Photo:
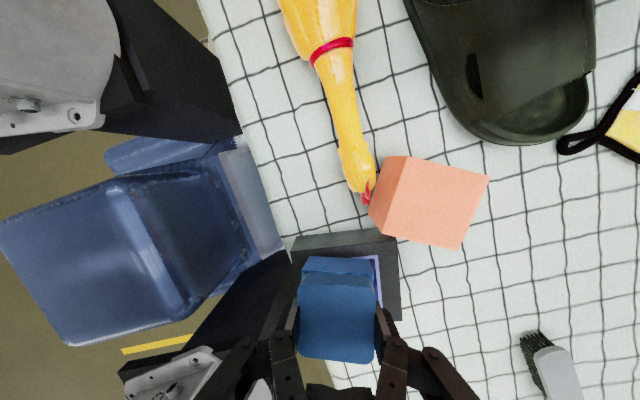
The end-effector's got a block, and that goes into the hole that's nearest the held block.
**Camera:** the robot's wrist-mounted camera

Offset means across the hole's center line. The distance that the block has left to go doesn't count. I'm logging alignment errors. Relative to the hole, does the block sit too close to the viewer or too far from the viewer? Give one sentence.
It sits too close to the viewer.
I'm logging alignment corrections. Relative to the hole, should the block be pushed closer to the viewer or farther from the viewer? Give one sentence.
It should be pushed farther from the viewer.
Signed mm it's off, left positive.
9 mm
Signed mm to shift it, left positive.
-9 mm
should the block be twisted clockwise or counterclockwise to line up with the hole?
counterclockwise
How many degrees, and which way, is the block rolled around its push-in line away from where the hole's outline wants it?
8.0° clockwise.
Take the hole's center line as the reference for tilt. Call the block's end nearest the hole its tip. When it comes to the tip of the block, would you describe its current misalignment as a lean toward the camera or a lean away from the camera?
Away
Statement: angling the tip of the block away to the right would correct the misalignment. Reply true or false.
false
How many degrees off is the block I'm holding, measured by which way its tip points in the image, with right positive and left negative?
3.9°
